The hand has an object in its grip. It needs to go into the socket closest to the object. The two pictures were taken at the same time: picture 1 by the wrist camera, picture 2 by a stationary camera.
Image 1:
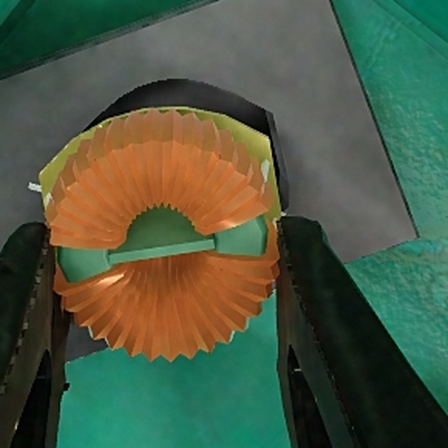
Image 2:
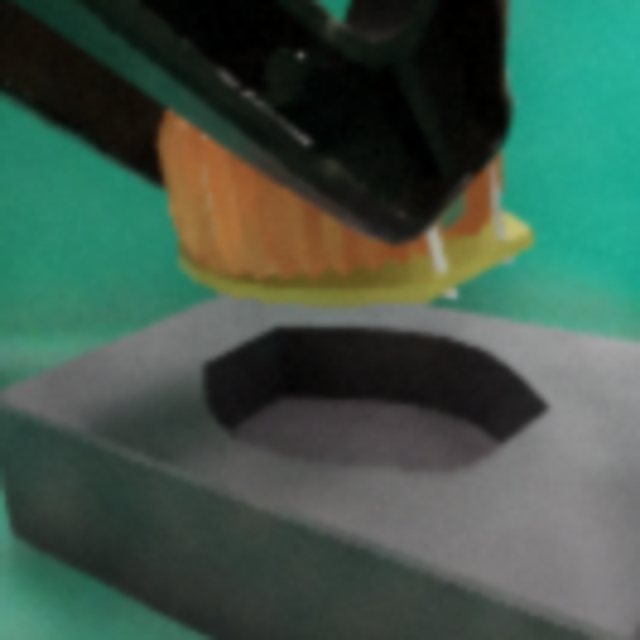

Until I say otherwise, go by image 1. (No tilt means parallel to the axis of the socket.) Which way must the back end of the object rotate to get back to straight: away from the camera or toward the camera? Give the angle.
Toward the camera, 5°
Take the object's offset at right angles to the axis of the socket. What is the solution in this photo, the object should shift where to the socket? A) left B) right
B
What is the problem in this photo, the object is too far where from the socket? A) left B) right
A
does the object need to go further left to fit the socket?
no
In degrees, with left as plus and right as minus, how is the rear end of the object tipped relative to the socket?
+2°
